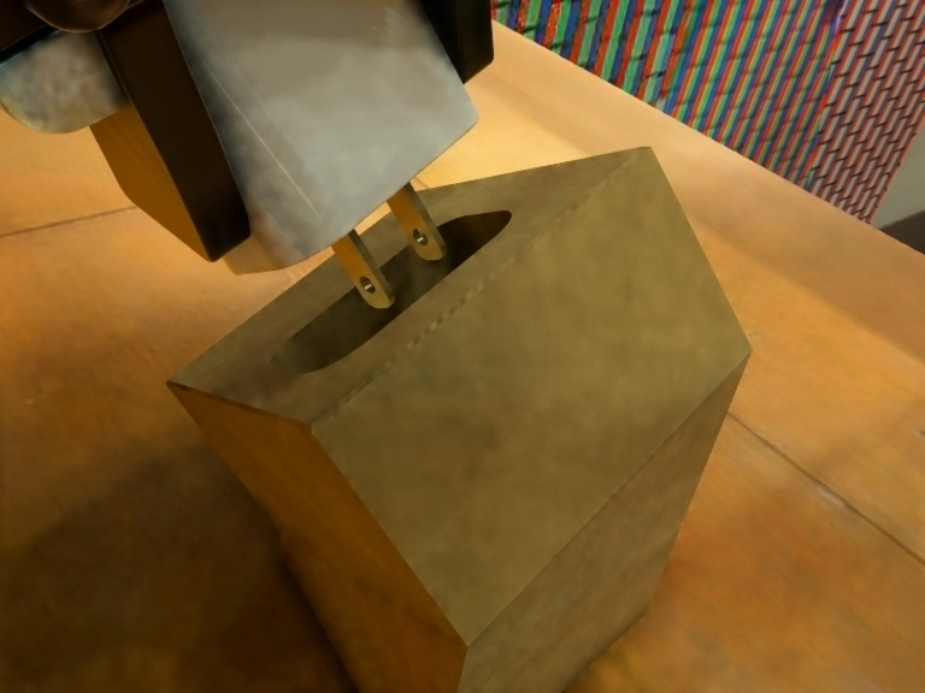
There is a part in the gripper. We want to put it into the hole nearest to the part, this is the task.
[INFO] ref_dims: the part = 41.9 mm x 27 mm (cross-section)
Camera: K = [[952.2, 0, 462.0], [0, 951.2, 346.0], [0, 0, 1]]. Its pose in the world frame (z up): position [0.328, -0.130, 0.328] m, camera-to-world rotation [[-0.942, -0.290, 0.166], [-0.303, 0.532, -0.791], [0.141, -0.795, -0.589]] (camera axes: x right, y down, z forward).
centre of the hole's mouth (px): [389, 287]
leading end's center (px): [411, 281]
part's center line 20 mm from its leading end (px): [344, 170]
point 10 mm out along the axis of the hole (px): [356, 235]
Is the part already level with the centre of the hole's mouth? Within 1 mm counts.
yes
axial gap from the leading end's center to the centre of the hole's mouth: 0 mm
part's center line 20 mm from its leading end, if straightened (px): [341, 170]
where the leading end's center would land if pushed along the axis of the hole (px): [412, 283]
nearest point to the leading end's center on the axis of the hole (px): [388, 285]
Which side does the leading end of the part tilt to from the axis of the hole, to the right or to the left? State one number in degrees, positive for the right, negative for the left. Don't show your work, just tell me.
-1.0
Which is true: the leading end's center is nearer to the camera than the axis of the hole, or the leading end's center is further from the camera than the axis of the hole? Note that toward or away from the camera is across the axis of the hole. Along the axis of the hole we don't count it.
nearer
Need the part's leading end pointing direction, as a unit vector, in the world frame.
[-0.61, -0.04, -0.79]
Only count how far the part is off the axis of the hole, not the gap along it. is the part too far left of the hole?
no
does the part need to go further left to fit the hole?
yes
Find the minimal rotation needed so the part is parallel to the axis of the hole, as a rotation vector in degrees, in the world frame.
[2, 3, -1]
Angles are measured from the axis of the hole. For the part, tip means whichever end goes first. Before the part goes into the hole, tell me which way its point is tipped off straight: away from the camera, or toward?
Away
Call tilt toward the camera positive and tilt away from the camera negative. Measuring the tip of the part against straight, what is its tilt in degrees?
-3.4°
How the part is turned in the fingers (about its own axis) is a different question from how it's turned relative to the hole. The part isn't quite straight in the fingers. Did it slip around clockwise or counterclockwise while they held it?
It slipped around counterclockwise, 8.9 degrees.
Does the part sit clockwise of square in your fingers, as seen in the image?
No
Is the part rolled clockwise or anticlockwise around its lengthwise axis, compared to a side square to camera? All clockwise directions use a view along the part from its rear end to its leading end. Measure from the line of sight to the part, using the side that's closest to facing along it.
anticlockwise
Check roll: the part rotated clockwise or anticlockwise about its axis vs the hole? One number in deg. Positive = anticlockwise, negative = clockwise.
9.0
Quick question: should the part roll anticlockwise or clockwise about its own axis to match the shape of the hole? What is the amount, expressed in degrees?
9.0° clockwise
